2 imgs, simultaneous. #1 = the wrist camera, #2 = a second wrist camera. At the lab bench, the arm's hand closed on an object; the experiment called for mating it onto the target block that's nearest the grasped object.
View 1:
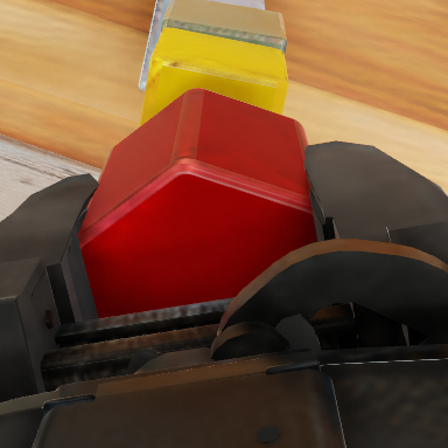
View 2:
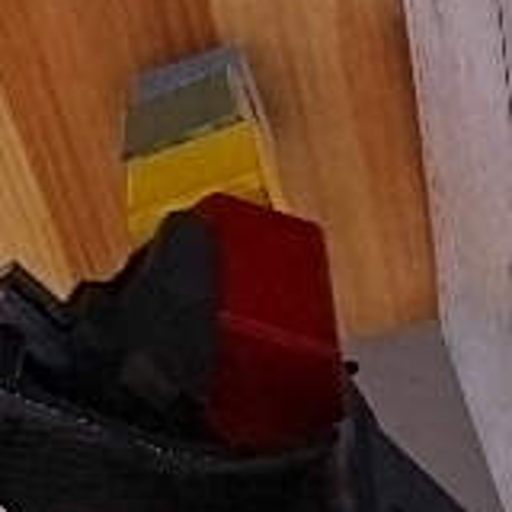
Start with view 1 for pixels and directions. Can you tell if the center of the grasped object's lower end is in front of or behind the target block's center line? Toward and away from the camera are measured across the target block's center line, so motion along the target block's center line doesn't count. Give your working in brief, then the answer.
View 1: leading end at [214, 191], target block at [206, 137]
View 2: leading end at [233, 284], target block at [217, 256]
Let g be the gap along the axis, d the offset away from view 1's camera, and s the offset to the right in view 1
s ≈ 2.7 mm
In view 1 it looks 9.9 mm out along the axis: 0.36 g + 0.93 d - 0.02 s = 9.9
In view 2 it looks 5.7 mm out along the axis: 0.52 g - 0.32 d - 0.79 s = 5.7
Solving: g = 17.5 mm, d = 3.9 mm
Answer: Behind

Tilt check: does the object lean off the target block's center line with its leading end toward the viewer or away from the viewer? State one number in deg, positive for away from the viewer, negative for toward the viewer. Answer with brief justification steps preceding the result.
If it were straight, the object would be seen about 25° from end-on
It's seen about 22° from end-on
Its tail end leans 25 - 22 = 3° toward the viewer, so its leading end points away from the viewer
Answer: +3
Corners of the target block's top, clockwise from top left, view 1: [151, 57], [288, 84], [258, 213], [128, 188]
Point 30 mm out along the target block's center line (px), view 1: [198, 198]
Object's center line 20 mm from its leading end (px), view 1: [211, 234]
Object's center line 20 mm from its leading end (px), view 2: [234, 345]
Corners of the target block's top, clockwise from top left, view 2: [124, 224], [262, 175], [306, 287], [176, 331]
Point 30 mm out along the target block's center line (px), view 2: [224, 339]
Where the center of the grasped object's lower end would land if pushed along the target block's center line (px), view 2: [229, 239]
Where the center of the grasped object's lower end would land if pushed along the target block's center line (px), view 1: [217, 156]
